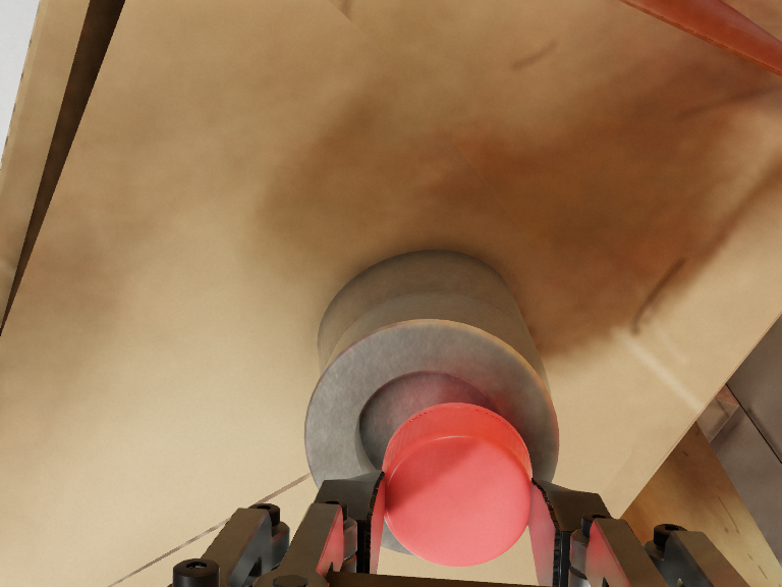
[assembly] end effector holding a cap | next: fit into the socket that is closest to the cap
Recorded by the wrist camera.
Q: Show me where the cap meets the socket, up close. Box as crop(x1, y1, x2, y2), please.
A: crop(230, 170, 620, 560)
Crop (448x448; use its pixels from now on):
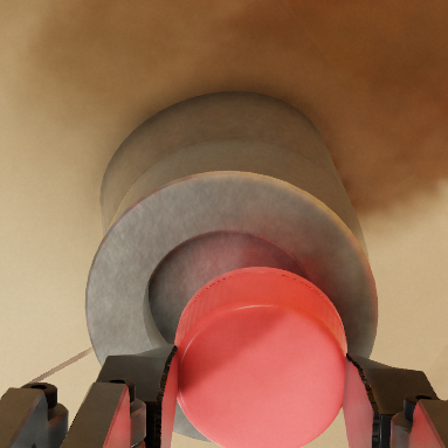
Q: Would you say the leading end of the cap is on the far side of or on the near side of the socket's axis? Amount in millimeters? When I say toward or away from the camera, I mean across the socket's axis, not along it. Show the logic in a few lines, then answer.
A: Leading end at (260, 344), socket at (229, 313)
Gap along the axis ≈ 5.7 mm
Pushed straight in, it lands at (260, 334)
Its miss has a component of 18.1 px to the far side
Scale that way ≈ 3.85 px/mm
Offset = 18.1 / 3.85 = 4.7 mm
Answer: Far side, 4.7 mm
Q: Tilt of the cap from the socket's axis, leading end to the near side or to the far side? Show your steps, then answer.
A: Leading end at (260, 344)
10 mm back along its center line: (260, 365)
If it were straight, that would be at (259, 363)
The difference has a component of 1.8 px to the far side
At about 4.06 px/mm, that's 1.8 / 4.06 = 0.4 mm
Its rear end leans asin(0.4 / 10) = 2° that way, so its leading end points to the near side
Answer: Near side
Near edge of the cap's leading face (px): (266, 266)
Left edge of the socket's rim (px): (143, 305)
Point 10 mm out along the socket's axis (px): (227, 330)
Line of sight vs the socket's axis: 23°
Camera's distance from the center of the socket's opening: 24.9 cm
